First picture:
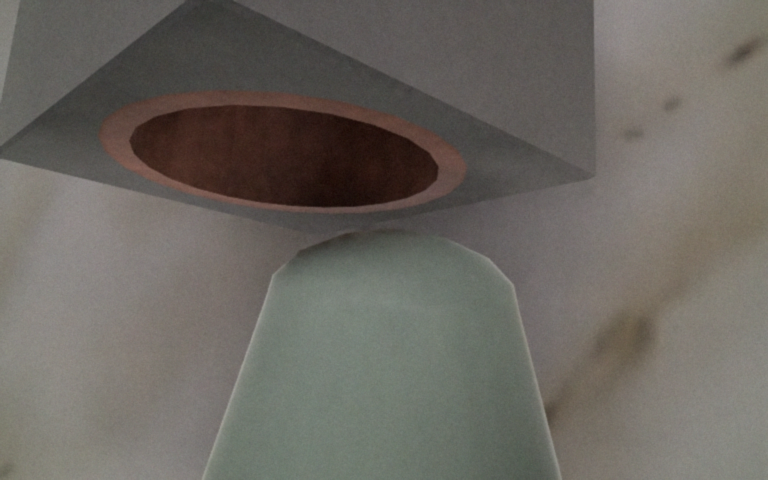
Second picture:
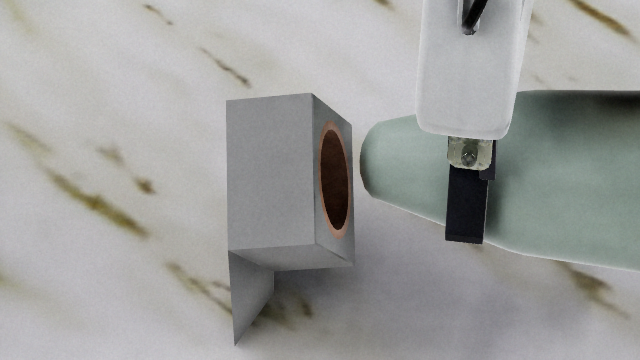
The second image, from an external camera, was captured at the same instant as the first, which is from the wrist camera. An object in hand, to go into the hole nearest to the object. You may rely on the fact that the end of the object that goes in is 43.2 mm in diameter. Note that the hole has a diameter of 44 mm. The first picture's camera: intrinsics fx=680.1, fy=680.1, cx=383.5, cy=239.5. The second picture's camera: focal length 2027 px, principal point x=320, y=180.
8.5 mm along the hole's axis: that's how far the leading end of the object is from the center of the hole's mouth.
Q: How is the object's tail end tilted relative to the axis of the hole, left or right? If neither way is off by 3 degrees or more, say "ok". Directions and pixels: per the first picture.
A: ok
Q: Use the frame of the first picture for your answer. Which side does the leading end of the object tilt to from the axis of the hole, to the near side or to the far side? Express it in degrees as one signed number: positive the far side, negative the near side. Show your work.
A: If it were straight, the object would be seen about 77° from end-on
It's seen about 87° from end-on
Its tail end leans 87 - 77 = 10° to the far side, so its leading end points to the near side
=> -10
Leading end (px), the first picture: x=397, y=229
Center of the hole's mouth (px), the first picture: x=288, y=167
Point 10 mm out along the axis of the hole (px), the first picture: x=282, y=233
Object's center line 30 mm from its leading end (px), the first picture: x=385, y=439
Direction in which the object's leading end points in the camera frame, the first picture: [0.06, -1.00, 0.04]
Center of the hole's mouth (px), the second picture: x=334, y=179
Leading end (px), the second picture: x=360, y=158
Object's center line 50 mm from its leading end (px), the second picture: x=472, y=167
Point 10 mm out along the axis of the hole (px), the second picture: x=356, y=177
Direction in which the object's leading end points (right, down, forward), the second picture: [-0.98, -0.08, 0.18]
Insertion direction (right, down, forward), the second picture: [-0.96, 0.08, 0.27]
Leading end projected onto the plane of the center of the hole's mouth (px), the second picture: x=341, y=160
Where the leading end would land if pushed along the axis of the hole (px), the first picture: x=399, y=173
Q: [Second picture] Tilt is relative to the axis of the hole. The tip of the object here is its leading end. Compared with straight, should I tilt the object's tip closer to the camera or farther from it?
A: Farther from the camera.
